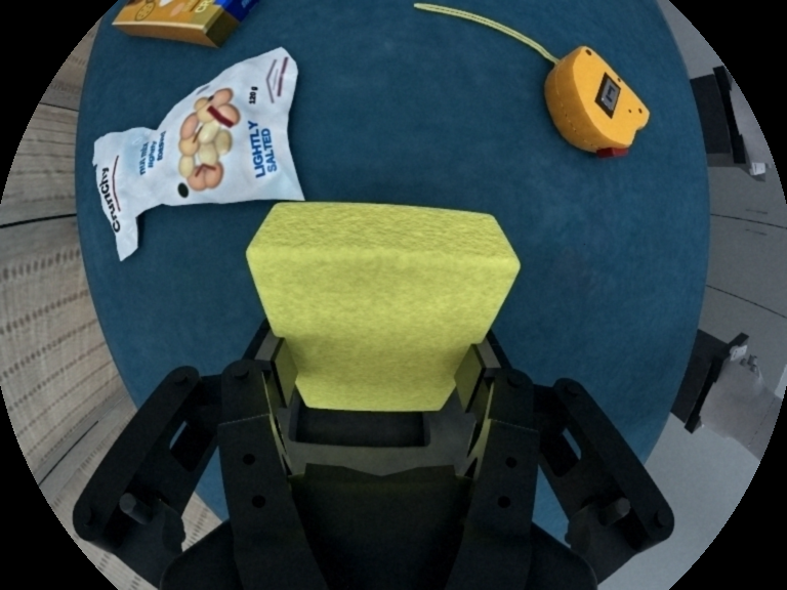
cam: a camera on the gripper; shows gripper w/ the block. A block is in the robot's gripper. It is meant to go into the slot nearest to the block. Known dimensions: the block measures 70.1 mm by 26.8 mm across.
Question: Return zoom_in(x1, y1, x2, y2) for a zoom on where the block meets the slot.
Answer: zoom_in(180, 200, 520, 540)
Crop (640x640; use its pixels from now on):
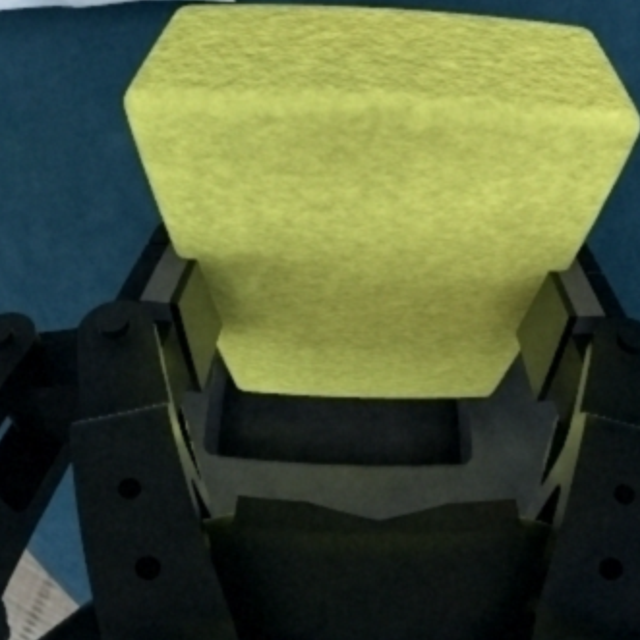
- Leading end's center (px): x=365, y=356
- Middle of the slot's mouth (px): x=338, y=412
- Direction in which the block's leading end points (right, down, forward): [-0.09, 0.69, 0.71]
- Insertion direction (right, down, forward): [-0.09, 0.66, 0.74]
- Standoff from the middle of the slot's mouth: 6.7 mm
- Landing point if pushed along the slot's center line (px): x=364, y=364
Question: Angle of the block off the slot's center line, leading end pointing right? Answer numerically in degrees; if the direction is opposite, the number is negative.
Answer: 0
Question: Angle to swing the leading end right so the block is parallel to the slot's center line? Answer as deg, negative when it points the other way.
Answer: 0
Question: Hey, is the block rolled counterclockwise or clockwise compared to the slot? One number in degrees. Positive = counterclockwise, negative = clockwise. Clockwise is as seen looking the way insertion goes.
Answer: 0
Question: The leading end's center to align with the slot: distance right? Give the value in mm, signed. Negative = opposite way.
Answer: -7.4
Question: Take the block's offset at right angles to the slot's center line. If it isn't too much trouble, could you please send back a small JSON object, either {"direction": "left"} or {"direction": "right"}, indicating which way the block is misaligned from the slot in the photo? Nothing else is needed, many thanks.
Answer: {"direction": "right"}
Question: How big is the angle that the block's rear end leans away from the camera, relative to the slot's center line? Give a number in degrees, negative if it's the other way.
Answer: +2
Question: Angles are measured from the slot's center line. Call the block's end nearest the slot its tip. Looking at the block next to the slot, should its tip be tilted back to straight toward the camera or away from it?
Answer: Its tip should be tilted back away from the camera.
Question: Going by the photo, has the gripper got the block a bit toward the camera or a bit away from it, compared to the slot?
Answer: A bit away from the camera, 14.9 mm.
